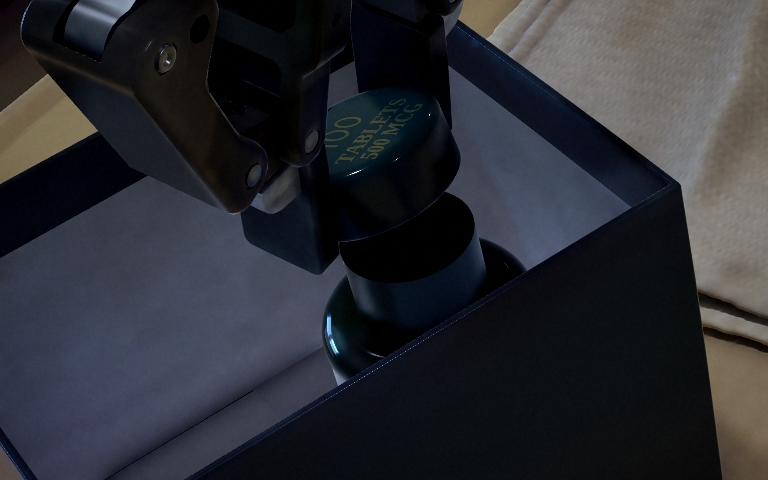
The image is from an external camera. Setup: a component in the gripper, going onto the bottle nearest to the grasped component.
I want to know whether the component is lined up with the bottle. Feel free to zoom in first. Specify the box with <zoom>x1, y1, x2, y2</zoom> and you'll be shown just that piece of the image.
<zoom>260, 40, 540, 320</zoom>
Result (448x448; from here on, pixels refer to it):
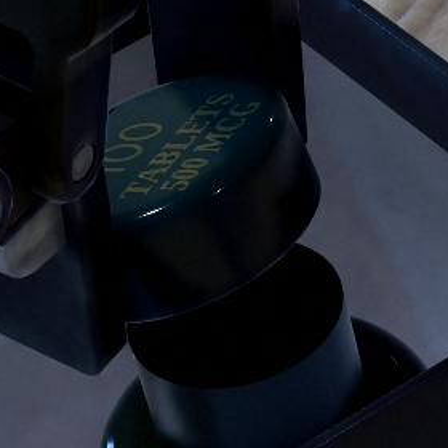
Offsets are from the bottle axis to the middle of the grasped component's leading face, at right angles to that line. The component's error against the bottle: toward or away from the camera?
Away
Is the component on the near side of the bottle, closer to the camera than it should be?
No
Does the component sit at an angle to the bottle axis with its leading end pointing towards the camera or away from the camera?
Towards
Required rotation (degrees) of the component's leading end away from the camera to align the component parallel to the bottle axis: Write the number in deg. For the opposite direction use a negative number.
12
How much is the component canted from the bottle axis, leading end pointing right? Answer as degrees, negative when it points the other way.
9
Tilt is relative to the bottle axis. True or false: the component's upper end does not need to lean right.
false
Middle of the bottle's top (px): (234, 311)
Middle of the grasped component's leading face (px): (192, 239)
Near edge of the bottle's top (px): (255, 383)
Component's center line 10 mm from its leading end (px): (164, 181)
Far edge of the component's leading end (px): (180, 176)
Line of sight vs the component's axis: 63 degrees
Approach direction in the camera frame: [0.21, 0.73, 0.65]
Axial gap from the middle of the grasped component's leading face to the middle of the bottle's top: 7.5 mm
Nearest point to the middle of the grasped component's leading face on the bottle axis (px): (223, 271)
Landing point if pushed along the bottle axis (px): (203, 278)
